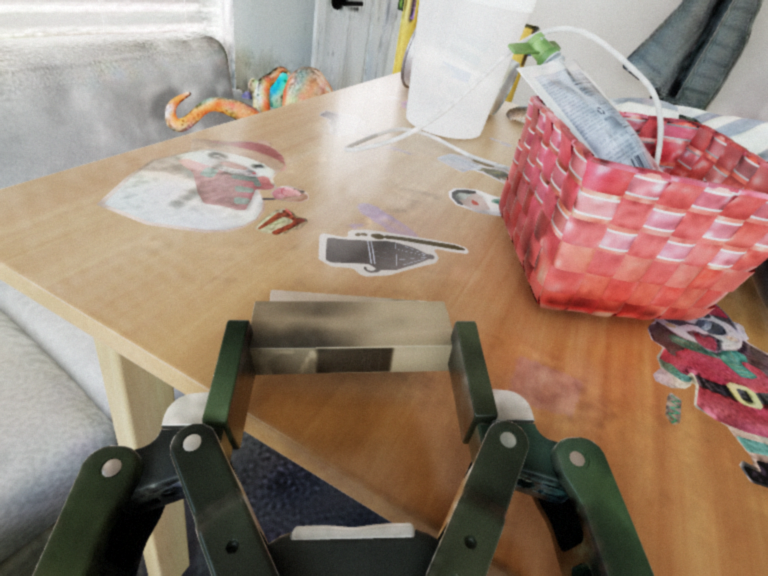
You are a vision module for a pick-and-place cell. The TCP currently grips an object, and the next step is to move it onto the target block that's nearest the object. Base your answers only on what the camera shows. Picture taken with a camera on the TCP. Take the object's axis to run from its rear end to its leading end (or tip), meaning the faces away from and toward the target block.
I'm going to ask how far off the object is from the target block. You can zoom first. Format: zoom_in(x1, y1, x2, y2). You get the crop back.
zoom_in(130, 130, 550, 550)
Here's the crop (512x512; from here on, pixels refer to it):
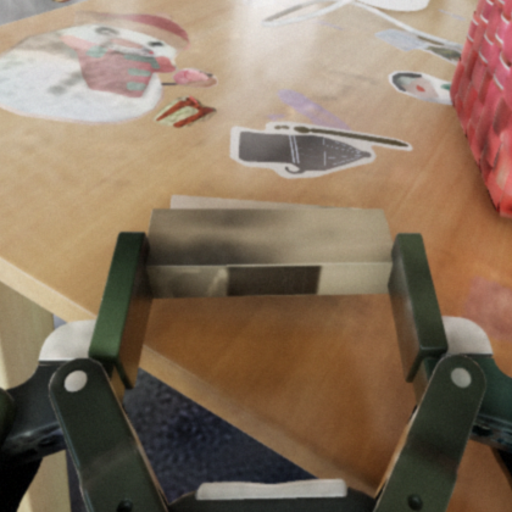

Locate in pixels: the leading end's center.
[270, 267]

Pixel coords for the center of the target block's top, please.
[271, 222]

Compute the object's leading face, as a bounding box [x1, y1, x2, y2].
[146, 239, 391, 299]

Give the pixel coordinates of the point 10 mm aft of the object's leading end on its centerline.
[272, 245]

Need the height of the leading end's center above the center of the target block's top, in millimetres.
6 mm

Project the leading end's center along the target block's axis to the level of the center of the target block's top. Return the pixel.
[268, 279]

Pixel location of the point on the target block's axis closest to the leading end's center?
[273, 209]

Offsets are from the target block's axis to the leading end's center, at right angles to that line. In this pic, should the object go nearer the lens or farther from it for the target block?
Farther

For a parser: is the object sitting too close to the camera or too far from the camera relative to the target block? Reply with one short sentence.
It is too close to the camera.

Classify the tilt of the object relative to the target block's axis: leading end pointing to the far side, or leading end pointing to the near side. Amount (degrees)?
far side, 1.5°

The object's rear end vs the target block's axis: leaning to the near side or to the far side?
near side

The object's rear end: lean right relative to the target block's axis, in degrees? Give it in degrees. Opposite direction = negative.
-4.6

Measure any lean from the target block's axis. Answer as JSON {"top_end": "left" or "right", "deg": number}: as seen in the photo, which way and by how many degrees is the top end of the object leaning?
{"top_end": "left", "deg": 4.6}

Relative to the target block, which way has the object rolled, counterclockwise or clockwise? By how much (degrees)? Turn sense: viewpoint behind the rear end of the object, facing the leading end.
counterclockwise, 0.8°

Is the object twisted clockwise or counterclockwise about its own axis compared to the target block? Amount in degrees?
counterclockwise, 0.8°

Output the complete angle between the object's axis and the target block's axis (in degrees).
4.9°
